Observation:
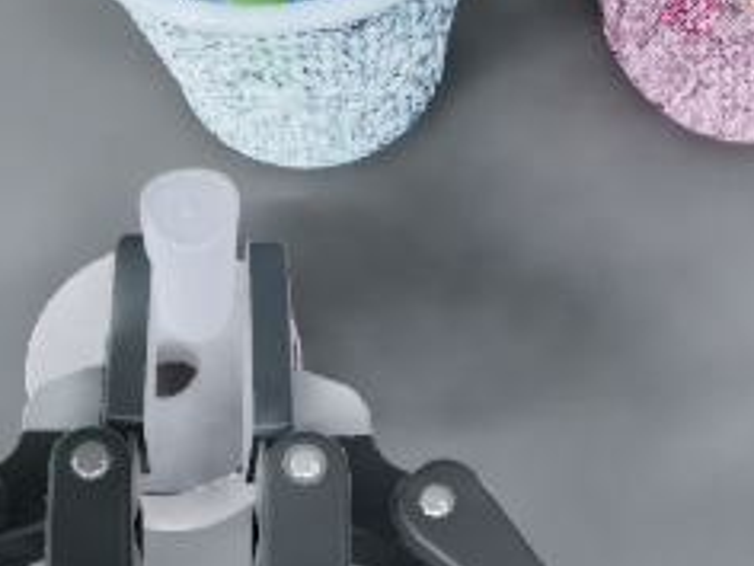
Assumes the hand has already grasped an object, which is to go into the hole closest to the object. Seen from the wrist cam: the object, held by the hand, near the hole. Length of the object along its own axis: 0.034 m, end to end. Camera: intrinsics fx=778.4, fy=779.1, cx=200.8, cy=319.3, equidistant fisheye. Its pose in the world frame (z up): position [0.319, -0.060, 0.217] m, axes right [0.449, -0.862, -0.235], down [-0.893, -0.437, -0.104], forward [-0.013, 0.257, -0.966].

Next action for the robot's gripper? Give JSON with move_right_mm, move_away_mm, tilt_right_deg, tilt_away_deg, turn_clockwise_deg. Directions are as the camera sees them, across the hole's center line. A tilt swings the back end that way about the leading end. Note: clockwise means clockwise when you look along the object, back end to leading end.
{"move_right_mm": -8.0, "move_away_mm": -0.9, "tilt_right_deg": -2, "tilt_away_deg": 1, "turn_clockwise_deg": 0}
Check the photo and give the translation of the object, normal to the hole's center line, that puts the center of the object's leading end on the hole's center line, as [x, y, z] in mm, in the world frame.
[-5.2, 5.7, 2.3]
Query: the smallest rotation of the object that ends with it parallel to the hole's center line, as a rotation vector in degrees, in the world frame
[-2, 0, 1]
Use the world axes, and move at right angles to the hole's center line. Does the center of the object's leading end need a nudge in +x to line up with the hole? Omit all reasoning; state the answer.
no
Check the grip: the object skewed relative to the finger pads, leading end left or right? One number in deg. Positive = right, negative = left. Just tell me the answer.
1
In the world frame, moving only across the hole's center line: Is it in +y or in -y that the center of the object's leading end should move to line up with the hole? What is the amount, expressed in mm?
+y, 6 mm
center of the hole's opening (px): [161, 358]
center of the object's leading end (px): [193, 304]
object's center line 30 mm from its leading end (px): [190, 219]
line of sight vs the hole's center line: 24°
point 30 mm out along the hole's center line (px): [148, 291]
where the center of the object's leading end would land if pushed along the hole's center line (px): [197, 349]
